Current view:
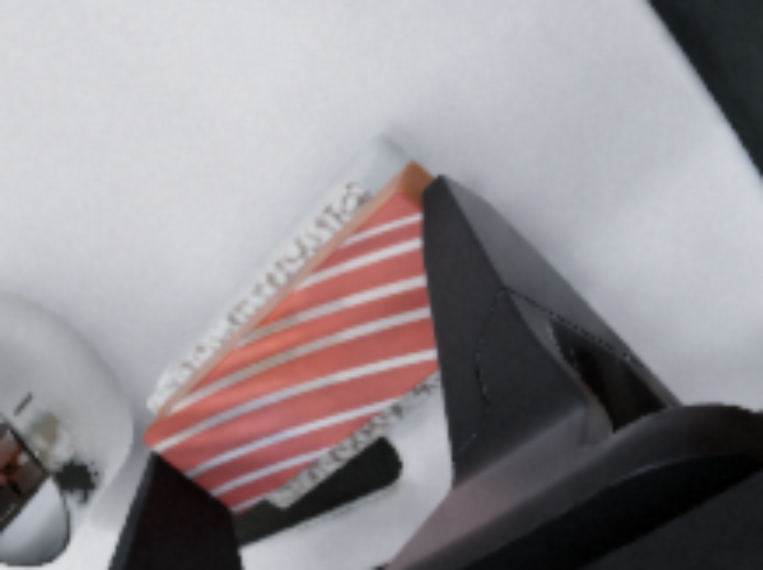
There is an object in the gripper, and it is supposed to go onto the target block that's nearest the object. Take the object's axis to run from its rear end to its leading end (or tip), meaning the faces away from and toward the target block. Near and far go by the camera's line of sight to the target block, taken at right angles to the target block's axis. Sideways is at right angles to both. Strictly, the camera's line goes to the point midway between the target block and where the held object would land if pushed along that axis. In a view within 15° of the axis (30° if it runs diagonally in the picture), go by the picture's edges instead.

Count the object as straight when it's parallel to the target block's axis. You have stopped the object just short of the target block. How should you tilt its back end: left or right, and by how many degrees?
Left, 1.8°
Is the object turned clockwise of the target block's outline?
Yes.
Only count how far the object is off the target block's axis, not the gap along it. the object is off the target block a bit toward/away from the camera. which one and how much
toward, 9 mm
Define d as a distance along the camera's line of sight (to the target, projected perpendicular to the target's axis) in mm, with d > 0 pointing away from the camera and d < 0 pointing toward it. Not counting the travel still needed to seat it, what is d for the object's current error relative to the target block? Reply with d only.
-9
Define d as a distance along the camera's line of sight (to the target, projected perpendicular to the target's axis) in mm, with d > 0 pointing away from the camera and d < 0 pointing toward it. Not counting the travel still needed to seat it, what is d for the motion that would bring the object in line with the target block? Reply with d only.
9
